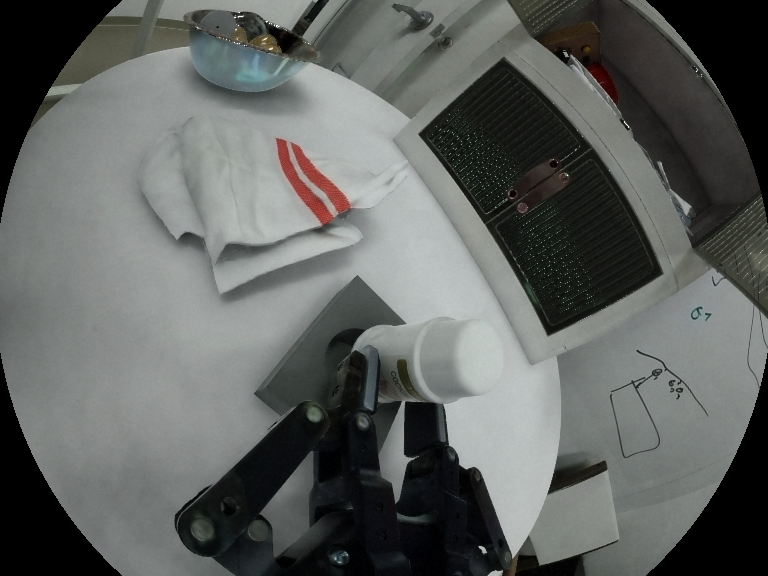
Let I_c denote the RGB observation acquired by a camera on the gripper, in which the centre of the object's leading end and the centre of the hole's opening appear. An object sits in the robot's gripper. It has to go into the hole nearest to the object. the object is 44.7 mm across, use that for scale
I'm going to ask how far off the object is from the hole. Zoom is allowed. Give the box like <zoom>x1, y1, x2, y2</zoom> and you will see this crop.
<zoom>280, 240, 520, 480</zoom>
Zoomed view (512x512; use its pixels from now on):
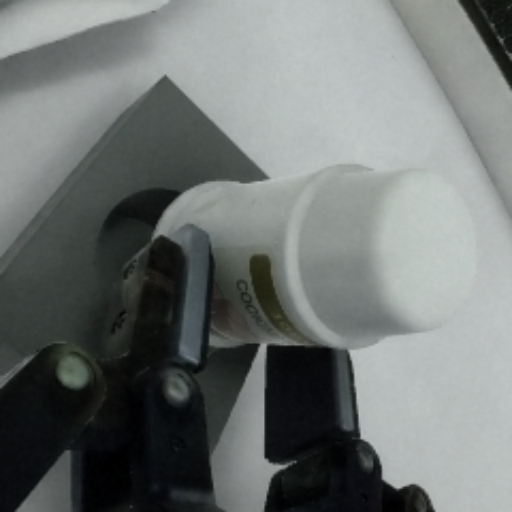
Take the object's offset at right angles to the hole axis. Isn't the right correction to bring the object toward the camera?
Yes
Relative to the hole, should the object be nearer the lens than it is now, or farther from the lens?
Nearer
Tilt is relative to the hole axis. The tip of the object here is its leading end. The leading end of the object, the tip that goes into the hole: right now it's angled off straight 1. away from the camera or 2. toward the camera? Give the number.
1
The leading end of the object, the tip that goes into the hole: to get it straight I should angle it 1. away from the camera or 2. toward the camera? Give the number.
2
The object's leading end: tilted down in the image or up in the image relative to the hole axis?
Up
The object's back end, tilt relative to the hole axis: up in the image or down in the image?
Down
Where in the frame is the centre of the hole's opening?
[176, 272]
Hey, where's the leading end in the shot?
[223, 264]
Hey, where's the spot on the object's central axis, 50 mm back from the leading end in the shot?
[357, 253]
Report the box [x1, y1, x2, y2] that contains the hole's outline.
[94, 188, 245, 360]
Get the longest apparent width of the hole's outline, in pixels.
178 px
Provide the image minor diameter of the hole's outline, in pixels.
143 px
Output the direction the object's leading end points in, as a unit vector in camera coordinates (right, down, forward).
[-0.53, 0.27, 0.81]
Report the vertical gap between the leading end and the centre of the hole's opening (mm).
9.9 mm
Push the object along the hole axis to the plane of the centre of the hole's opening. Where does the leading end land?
[201, 272]
